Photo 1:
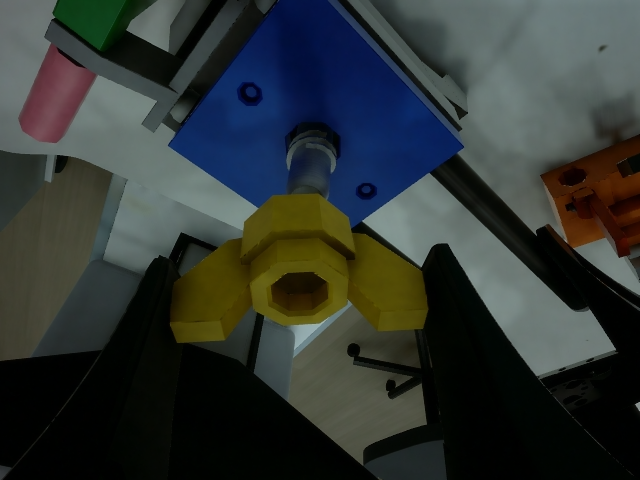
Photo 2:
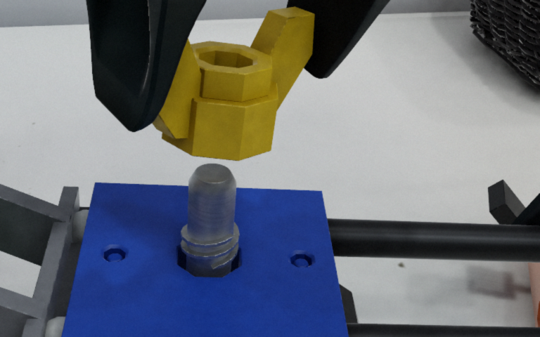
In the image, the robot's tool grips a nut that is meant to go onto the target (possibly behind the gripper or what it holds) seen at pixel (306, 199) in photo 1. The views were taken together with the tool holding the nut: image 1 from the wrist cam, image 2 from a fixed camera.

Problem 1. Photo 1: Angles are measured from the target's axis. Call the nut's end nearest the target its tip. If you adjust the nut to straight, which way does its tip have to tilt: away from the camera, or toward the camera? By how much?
Toward the camera, 4 degrees
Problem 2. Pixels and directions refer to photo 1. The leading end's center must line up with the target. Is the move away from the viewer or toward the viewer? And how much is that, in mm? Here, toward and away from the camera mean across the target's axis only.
toward, 3 mm
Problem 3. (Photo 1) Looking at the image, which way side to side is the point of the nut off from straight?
Left
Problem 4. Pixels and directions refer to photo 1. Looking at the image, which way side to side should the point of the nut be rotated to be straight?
Right
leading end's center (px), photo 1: (297, 234)
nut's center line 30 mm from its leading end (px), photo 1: (300, 303)
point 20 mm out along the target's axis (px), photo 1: (301, 237)
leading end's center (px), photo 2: (217, 137)
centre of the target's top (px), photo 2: (213, 172)
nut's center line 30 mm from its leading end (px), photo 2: (227, 47)
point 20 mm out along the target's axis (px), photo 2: (215, 120)
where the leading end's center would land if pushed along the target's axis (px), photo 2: (215, 178)
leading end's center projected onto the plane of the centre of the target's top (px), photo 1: (301, 205)
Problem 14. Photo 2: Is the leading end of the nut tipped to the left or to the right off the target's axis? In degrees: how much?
left, 3 degrees
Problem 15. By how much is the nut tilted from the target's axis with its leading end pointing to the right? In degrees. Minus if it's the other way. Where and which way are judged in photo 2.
-3
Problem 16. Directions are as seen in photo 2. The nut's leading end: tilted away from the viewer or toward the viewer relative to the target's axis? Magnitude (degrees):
toward, 7 degrees
